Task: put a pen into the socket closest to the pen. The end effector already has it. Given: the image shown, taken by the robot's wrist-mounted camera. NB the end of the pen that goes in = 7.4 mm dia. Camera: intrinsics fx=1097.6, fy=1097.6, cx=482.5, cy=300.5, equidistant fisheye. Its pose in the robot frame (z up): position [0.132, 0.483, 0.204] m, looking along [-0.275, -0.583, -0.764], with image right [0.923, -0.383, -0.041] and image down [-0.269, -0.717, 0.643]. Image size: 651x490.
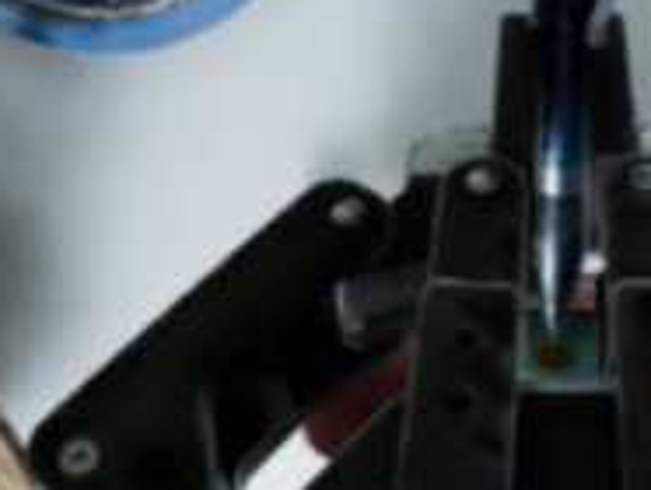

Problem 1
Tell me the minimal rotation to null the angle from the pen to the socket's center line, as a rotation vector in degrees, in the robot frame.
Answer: [-7, 3, -1]
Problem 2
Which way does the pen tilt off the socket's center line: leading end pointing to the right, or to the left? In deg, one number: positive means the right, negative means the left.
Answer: 0
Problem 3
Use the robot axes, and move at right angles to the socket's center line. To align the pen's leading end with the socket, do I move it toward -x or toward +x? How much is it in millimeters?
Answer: +x, 0.4 mm
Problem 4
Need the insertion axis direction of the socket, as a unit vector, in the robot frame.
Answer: [-0.38, -0.93, 0.00]
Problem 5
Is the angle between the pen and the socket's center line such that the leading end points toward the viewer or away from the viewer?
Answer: away
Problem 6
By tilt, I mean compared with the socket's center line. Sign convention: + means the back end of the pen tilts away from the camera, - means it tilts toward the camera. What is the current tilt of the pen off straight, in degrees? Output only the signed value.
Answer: -8
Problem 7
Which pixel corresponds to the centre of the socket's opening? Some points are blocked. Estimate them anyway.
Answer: (555, 357)
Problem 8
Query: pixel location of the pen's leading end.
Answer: (554, 340)
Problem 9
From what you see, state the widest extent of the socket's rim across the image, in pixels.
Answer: 45 px
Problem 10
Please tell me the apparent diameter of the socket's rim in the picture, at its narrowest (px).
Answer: 31 px
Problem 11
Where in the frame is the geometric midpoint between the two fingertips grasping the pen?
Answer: (562, 56)
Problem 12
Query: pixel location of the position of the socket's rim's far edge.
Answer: (556, 342)
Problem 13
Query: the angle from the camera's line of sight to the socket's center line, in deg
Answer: 47 degrees
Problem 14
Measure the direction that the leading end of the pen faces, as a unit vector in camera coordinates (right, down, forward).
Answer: [0.02, 0.67, 0.74]
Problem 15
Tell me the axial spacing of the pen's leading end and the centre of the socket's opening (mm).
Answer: 4.7 mm
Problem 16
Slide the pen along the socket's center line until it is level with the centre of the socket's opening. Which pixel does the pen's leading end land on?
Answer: (553, 357)
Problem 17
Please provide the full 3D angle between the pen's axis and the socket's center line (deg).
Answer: 8 degrees
